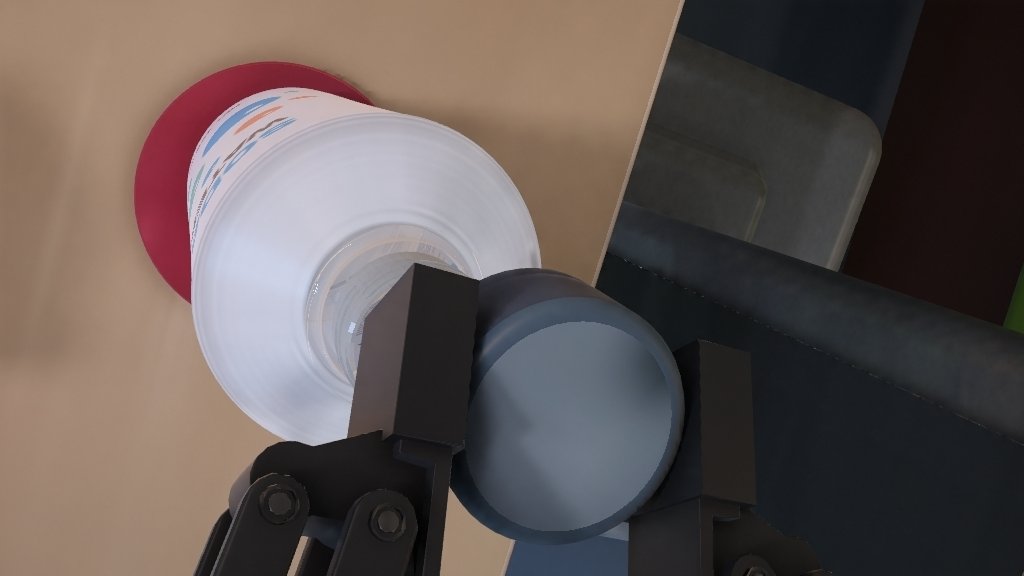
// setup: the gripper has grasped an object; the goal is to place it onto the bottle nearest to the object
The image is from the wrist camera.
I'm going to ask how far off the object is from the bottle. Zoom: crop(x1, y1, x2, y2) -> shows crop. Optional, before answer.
crop(240, 140, 660, 560)
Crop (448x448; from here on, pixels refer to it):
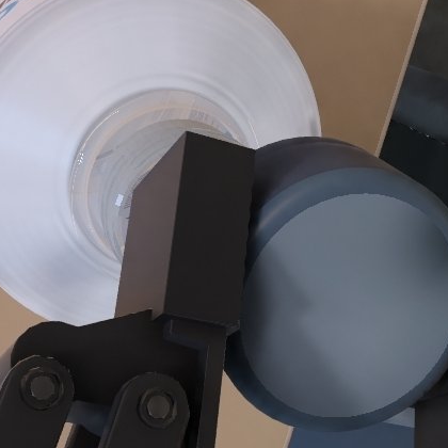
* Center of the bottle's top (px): (198, 222)
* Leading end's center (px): (301, 258)
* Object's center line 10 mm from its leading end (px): (329, 284)
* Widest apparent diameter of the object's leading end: 250 px
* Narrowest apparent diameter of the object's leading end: 225 px
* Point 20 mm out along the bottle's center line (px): (235, 267)
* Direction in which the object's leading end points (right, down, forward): [-0.30, -0.21, 0.93]
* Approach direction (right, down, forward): [-0.32, -0.22, 0.92]

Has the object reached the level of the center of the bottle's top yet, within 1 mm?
No
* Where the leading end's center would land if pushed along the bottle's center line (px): (246, 204)
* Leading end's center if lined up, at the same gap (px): (246, 280)

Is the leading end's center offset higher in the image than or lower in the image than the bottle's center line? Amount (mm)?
2 mm higher

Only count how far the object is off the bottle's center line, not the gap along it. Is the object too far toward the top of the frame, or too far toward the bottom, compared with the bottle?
Too far toward the top

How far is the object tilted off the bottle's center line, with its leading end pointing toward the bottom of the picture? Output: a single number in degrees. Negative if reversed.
0.8

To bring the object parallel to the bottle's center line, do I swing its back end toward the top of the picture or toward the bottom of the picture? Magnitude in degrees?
0.8° down

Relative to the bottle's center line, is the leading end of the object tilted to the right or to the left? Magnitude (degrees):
0.8° right

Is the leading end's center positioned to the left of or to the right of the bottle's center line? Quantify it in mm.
7 mm right

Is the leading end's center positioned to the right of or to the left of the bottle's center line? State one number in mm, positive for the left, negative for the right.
-7
